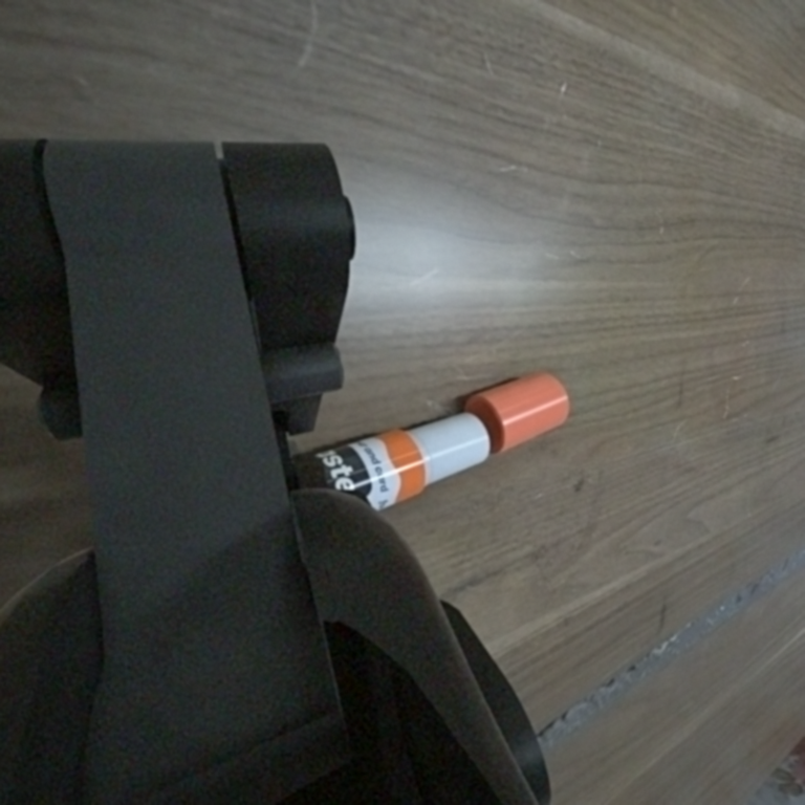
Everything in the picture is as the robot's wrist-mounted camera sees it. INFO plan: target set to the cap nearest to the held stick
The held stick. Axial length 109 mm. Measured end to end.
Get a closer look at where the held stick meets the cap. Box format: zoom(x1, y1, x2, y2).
zoom(310, 320, 570, 580)
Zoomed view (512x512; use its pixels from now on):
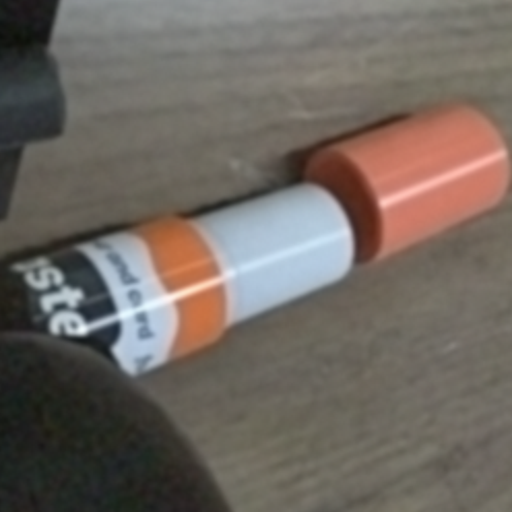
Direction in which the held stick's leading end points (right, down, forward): [0.83, -0.23, 0.51]
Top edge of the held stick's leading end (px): [298, 185]

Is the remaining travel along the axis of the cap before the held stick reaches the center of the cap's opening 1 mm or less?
No

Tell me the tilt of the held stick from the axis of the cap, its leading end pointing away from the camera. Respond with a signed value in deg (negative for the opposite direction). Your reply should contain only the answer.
7

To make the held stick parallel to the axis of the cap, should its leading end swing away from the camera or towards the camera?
Towards
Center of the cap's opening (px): [340, 207]
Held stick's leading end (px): [316, 232]
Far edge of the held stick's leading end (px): [288, 243]
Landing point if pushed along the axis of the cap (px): [340, 222]

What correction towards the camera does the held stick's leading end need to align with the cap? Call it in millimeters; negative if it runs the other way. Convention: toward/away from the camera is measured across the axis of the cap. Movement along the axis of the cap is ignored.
2.5

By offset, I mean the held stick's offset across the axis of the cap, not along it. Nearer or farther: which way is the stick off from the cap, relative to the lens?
Farther

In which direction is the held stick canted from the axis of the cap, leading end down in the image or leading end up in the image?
Down

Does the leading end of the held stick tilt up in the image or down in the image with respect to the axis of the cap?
Down

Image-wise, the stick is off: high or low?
Low

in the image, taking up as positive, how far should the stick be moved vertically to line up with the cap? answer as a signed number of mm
+2.8 mm
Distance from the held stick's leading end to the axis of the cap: 3.8 mm
